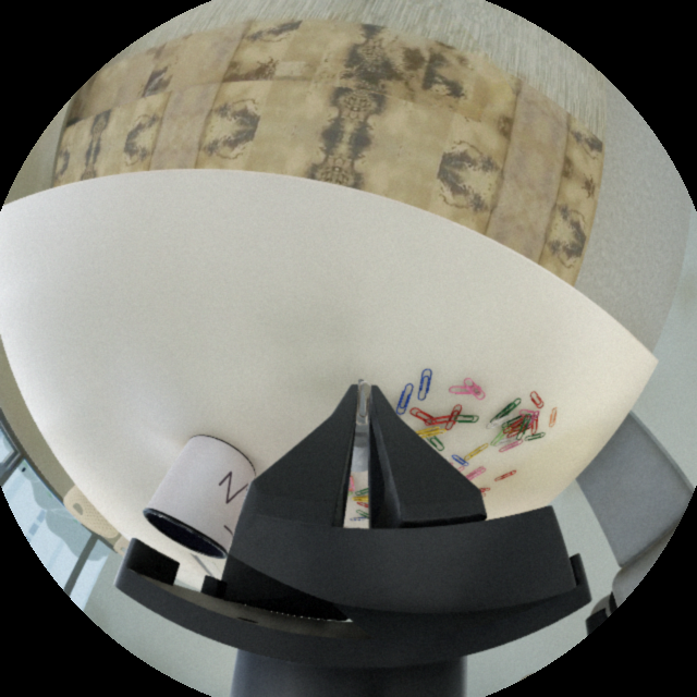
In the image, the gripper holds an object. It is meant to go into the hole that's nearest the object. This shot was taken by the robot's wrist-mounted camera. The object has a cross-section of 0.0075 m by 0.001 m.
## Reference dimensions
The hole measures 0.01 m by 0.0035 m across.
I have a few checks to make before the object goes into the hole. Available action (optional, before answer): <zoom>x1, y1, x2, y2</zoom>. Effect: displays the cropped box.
<zoom>290, 350, 400, 460</zoom>
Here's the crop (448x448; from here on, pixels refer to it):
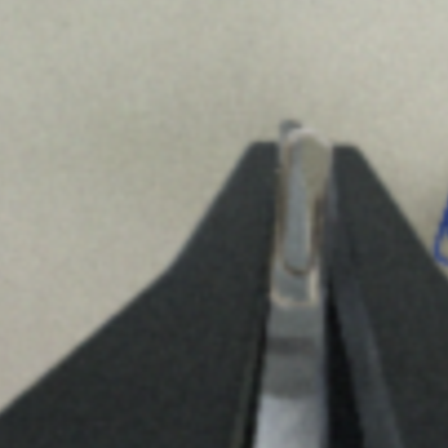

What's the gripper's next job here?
Turn the object 16 degrees counterclockwise, as seen from its rear end. Then slide it straight in.

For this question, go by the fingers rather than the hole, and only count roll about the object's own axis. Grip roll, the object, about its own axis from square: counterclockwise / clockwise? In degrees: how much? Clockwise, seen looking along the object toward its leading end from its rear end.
16 degrees clockwise

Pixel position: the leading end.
(291, 308)

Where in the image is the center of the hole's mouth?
(287, 346)

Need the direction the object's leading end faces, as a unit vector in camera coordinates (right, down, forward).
[-0.03, 0.89, 0.45]

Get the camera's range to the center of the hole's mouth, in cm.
13.8 cm

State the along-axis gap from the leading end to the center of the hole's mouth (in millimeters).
7.5

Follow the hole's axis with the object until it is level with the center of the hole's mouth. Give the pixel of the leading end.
(288, 350)
